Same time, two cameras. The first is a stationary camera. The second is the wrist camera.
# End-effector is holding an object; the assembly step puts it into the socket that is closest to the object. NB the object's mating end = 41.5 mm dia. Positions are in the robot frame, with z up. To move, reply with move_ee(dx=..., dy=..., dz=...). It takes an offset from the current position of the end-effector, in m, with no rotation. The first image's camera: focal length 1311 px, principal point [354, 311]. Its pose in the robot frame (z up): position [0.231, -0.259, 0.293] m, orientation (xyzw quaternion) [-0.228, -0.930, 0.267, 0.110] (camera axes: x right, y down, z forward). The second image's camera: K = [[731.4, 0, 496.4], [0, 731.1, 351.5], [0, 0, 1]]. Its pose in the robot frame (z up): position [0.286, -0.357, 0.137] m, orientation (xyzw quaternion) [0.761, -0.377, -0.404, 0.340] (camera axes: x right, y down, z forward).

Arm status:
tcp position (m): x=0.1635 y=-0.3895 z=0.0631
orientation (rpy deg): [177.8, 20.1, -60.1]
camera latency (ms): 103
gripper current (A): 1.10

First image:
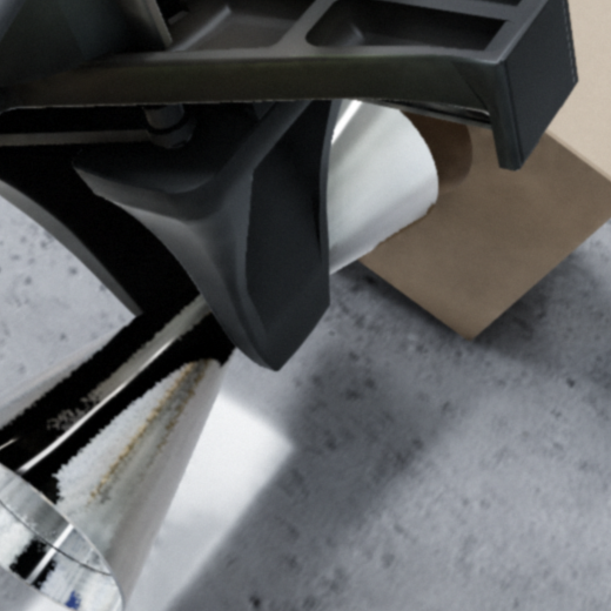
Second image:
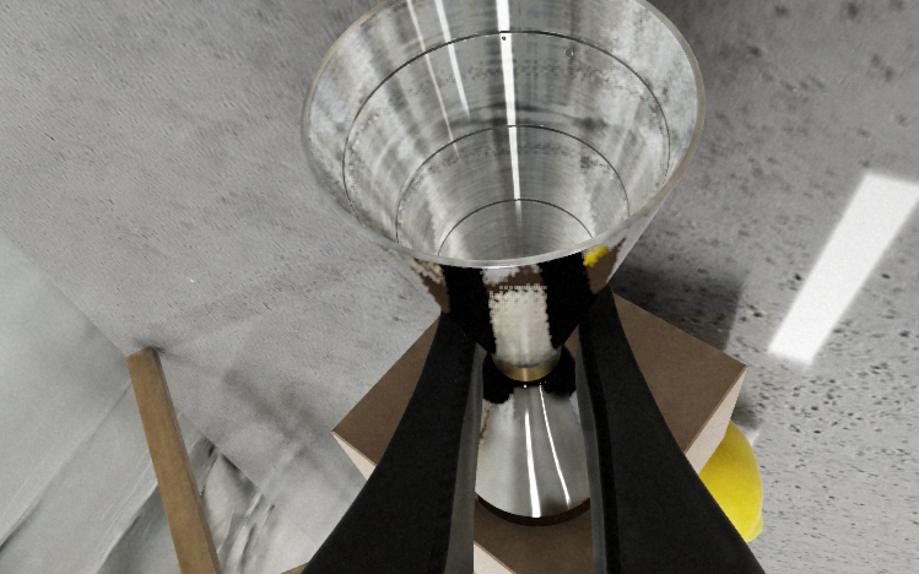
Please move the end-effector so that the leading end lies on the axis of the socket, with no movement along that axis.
move_ee(dx=-0.0005, dy=0.0008, dz=-0.0019)
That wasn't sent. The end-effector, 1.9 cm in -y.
move_ee(dx=0.0000, dy=-0.0190, dz=0.0000)
